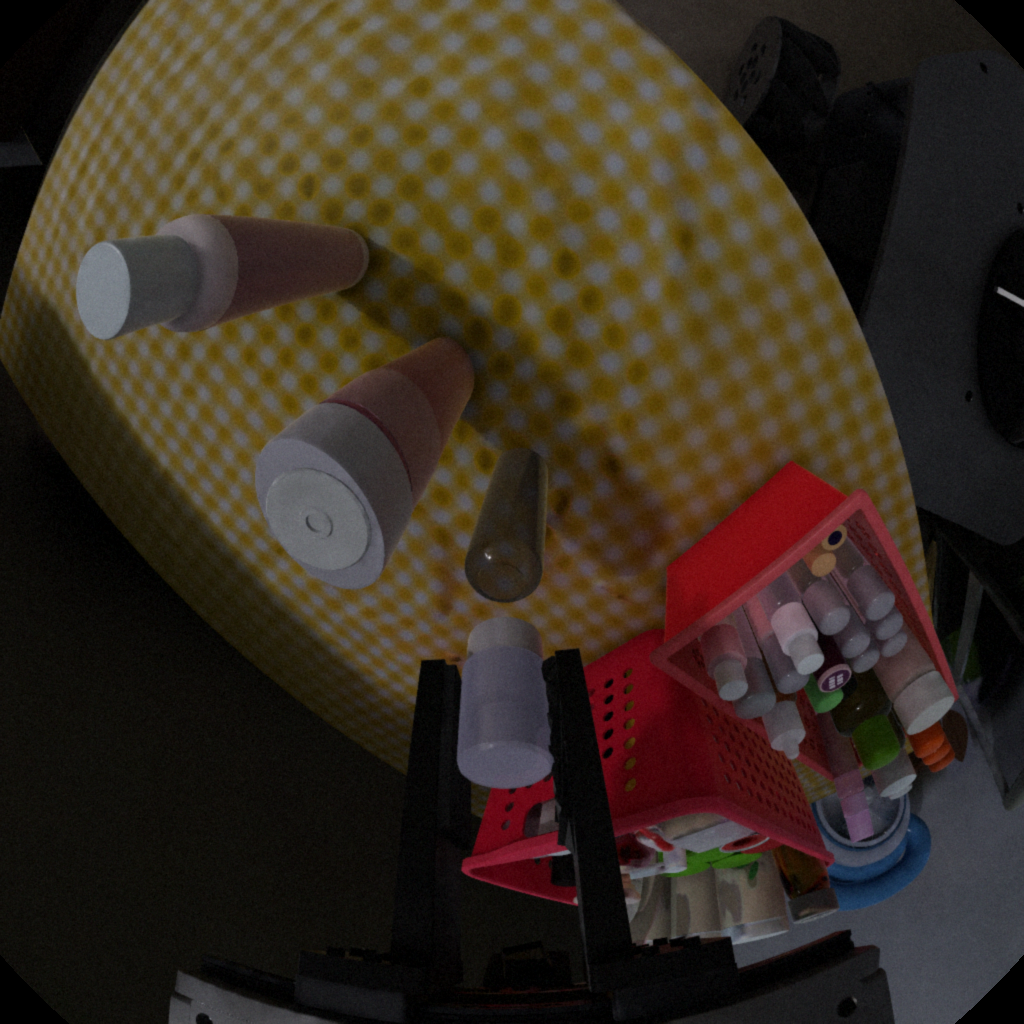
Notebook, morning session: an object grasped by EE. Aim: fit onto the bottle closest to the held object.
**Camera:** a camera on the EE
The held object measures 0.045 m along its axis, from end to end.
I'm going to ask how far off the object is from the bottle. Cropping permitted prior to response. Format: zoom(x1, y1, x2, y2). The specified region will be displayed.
zoom(360, 480, 700, 820)
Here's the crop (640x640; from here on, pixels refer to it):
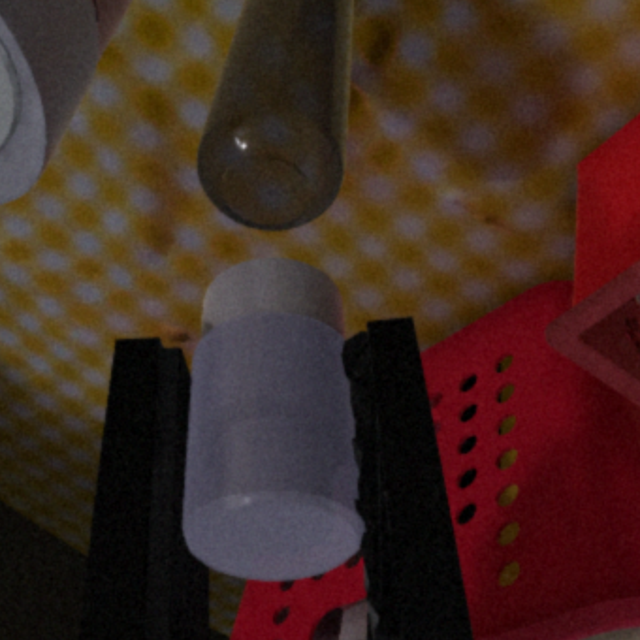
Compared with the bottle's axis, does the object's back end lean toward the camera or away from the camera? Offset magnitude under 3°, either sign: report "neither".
neither
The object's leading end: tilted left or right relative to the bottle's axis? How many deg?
6° left
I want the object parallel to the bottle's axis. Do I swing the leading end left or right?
Right
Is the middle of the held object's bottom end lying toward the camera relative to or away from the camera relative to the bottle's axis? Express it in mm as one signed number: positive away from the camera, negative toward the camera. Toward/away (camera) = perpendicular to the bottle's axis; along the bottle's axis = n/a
-2.7
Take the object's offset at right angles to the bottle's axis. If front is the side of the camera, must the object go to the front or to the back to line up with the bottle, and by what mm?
To the back, 2.7 mm.
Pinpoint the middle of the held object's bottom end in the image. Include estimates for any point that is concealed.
[273, 308]
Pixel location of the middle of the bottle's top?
[264, 195]
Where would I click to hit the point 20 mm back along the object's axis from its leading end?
[273, 401]
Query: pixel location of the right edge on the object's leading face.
[341, 313]
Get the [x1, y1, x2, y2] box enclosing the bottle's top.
[219, 159, 310, 229]
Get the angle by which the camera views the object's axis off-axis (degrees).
46
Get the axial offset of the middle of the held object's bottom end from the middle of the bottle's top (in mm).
32.2
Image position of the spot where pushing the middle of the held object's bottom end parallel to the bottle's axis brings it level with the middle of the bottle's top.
[290, 188]
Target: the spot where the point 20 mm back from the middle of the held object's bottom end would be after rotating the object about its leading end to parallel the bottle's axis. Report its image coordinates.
[258, 402]
